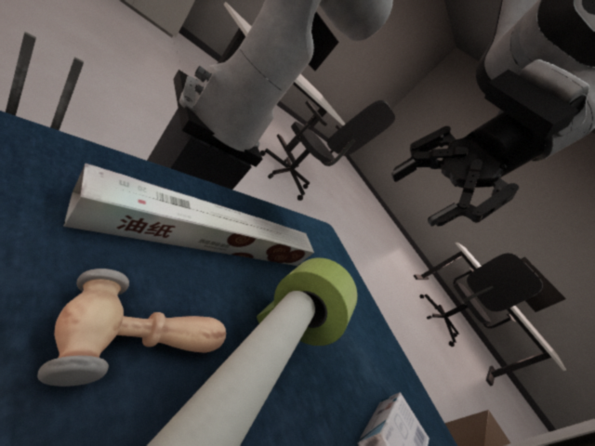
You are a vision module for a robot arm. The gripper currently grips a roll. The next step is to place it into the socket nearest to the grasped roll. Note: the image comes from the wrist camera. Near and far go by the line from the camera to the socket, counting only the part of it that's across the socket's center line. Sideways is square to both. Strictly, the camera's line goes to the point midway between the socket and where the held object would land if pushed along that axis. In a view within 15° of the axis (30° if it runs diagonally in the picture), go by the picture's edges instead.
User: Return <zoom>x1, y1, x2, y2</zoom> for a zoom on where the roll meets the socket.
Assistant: <zoom>200, 270, 340, 410</zoom>
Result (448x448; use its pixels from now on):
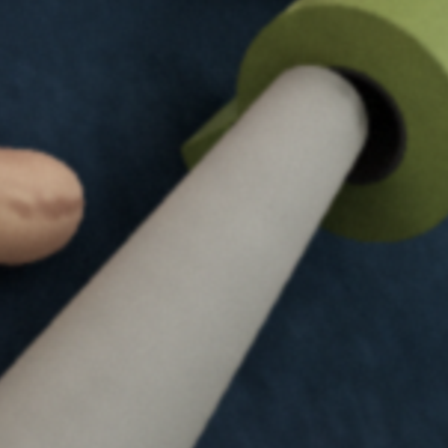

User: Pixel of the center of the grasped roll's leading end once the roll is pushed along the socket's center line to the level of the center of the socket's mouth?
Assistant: (318, 113)

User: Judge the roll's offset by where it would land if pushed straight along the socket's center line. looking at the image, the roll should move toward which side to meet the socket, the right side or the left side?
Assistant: the right side

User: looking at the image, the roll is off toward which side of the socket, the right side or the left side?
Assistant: the left side

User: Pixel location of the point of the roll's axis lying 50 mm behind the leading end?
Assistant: (256, 198)

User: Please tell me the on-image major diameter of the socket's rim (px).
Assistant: 115 px

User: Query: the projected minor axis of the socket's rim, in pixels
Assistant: 92 px

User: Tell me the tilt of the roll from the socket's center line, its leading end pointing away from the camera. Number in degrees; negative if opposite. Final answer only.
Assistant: 5

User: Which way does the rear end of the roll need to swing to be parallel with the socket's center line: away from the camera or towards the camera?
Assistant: away

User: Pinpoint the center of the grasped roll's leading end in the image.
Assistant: (315, 117)

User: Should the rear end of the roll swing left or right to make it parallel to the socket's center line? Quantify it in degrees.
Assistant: left, 2°

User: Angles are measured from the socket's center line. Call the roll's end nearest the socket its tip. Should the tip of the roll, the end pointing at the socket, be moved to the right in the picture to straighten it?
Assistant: Yes

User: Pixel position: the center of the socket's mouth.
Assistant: (346, 126)

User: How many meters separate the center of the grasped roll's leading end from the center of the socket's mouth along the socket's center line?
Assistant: 0.0031 m

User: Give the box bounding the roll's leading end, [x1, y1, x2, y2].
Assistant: [265, 65, 367, 169]

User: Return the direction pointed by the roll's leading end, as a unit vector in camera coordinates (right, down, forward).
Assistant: [0.32, -0.13, 0.94]

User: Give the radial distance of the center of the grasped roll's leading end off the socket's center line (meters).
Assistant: 0.0102 m
